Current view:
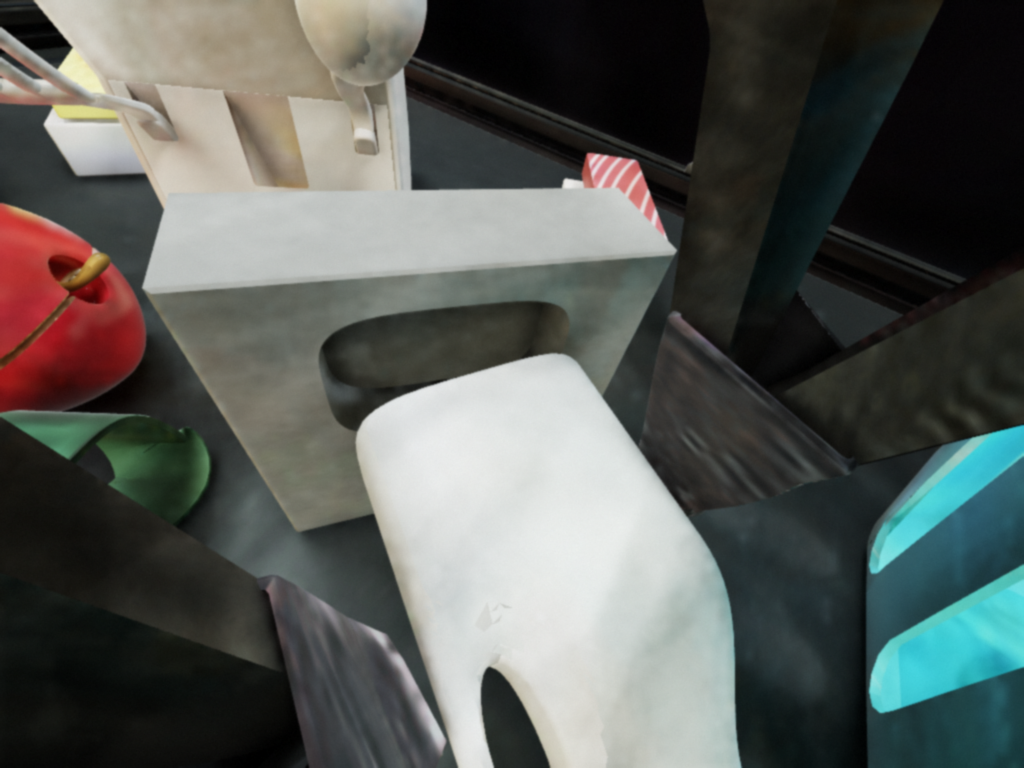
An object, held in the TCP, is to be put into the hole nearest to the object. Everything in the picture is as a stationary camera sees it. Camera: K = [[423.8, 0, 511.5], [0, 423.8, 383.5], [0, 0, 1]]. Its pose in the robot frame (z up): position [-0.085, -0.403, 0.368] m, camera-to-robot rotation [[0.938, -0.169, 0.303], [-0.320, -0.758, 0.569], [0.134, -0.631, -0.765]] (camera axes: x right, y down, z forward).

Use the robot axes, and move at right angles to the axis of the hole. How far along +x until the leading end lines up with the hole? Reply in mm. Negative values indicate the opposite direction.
-2
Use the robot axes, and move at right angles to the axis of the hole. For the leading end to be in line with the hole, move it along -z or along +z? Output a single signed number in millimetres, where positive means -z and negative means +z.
-5
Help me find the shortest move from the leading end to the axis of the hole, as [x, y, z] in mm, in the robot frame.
[-1.6, 0.0, 5.1]
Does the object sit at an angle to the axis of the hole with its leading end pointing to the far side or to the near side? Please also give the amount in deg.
near side, 5°
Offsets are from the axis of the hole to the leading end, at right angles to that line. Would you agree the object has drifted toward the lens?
No
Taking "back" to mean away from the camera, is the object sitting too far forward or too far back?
too far back
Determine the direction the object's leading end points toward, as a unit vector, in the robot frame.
[-0.15, 0.99, 0.06]
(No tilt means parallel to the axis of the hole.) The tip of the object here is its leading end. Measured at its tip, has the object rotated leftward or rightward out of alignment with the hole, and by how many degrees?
Leftward, 8°
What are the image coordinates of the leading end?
[469, 414]
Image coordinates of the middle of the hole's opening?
[453, 372]
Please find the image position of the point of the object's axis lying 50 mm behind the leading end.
[624, 721]
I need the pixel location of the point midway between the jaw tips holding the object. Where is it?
[561, 589]
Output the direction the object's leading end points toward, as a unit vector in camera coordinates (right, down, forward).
[-0.45, -0.76, 0.47]
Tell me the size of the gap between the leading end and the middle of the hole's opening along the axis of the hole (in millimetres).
6 mm
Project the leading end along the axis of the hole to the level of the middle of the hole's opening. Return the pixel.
[460, 388]
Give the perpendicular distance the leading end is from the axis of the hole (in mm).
5 mm
